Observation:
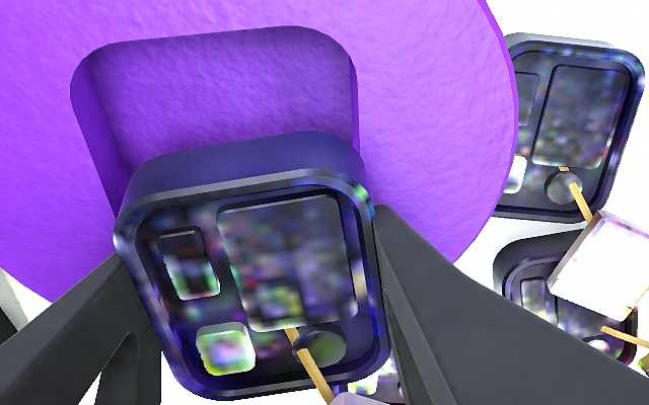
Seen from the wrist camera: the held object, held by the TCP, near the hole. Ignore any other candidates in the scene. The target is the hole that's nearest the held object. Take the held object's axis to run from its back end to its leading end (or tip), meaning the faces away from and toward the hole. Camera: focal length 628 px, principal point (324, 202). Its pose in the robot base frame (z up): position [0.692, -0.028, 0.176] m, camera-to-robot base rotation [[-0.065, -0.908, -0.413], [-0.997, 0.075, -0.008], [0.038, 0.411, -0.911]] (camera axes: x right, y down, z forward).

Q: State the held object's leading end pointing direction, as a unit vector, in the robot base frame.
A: [0.20, 0.02, -0.98]

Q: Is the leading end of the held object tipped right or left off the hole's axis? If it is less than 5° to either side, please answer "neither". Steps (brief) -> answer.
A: Leading end at (265, 253)
20 mm back along its center line: (264, 337)
If it were straight, that would be at (266, 344)
The difference has a component of 2.6 px left
At about 6.41 px/mm, that's 2.6 / 6.41 = 0.4 mm
Its back end leans asin(0.4 / 20) = 1° that way, so its leading end points right
Answer: neither

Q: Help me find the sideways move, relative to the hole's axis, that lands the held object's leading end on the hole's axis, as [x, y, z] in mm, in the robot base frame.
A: [15.9, 3.6, 4.8]

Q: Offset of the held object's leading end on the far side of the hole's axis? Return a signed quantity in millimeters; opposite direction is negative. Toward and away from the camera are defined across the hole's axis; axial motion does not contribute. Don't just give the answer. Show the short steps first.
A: Leading end at (265, 253), hole at (232, 177)
Gap along the axis ≈ 2.1 mm
Pushed straight in, it lands at (265, 245)
Its miss has a component of 67.7 px away from the camera
Scale that way ≈ 4.25 px/mm
Offset = 67.7 / 4.25 = 15.9 mm
Answer: +15.9

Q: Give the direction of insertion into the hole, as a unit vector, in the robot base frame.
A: [0.29, 0.02, -0.96]

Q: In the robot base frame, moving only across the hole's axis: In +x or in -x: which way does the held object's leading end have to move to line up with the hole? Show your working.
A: Move right ≈ -5.9 mm, along [-0.13, -0.99, -0.06]
Move away from the camera ≈ -15.9 mm, along [-0.95, 0.14, -0.28]
x: -5.9 × -0.13 + -15.9 × -0.95 = 15.9 mm
Answer: +x

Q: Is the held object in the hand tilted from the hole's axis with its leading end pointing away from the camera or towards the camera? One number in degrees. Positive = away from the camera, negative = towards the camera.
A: +5

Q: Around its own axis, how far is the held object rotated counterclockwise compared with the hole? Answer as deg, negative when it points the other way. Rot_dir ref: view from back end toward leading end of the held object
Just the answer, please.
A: +4

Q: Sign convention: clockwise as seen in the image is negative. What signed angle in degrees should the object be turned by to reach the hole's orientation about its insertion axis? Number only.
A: -4

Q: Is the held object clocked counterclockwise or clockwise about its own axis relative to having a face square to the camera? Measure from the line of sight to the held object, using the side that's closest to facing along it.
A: Counterclockwise

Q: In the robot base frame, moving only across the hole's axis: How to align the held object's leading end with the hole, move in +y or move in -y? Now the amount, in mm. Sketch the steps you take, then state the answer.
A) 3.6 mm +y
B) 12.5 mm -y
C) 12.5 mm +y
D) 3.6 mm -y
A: Move right ≈ -5.9 mm, along [-0.13, -0.99, -0.06]
Move away from the camera ≈ -15.9 mm, along [-0.95, 0.14, -0.28]
y: -5.9 × -0.99 + -15.9 × 0.14 = 3.6 mm
Answer: A

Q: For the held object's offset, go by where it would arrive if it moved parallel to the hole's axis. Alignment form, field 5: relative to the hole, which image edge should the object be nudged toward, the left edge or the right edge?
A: Left edge

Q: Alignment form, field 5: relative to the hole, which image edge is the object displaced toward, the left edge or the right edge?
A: Right edge

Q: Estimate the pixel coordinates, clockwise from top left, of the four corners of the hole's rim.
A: (49, 48), (355, 18), (364, 269), (144, 292)

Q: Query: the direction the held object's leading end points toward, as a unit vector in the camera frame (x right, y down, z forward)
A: [-0.07, -0.58, 0.81]

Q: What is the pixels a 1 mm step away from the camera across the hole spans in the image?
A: 4.7

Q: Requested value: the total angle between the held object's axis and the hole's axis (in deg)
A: 5
